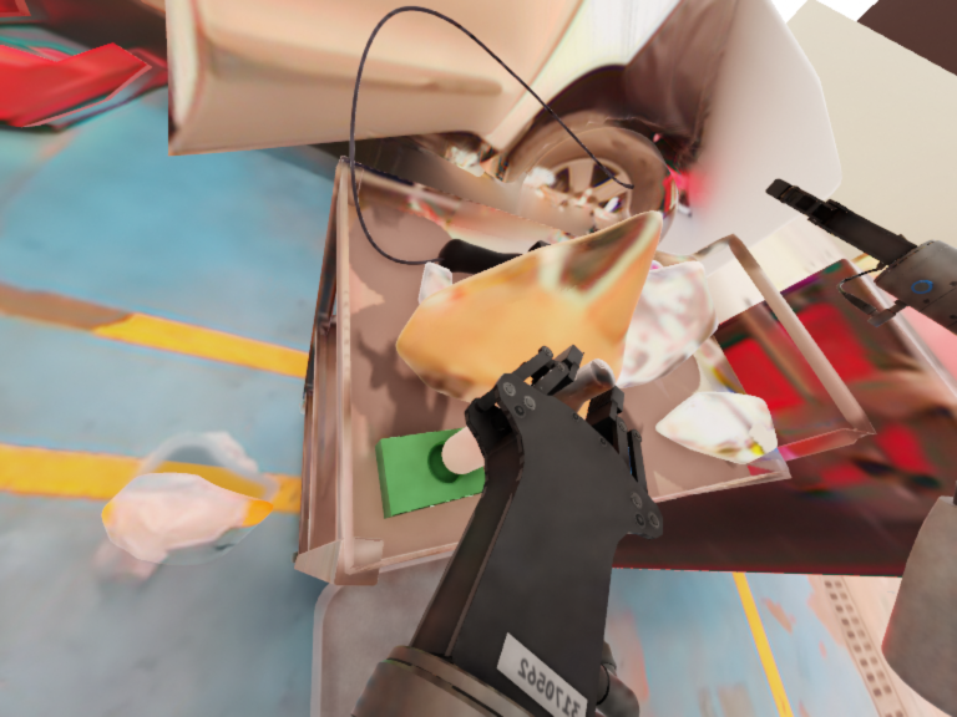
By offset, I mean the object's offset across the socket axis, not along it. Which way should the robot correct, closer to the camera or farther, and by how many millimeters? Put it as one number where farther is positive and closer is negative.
-10.8 mm

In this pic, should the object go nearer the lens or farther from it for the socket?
Nearer

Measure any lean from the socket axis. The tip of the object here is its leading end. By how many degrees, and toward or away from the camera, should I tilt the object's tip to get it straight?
4.5 degrees, away from the camera.
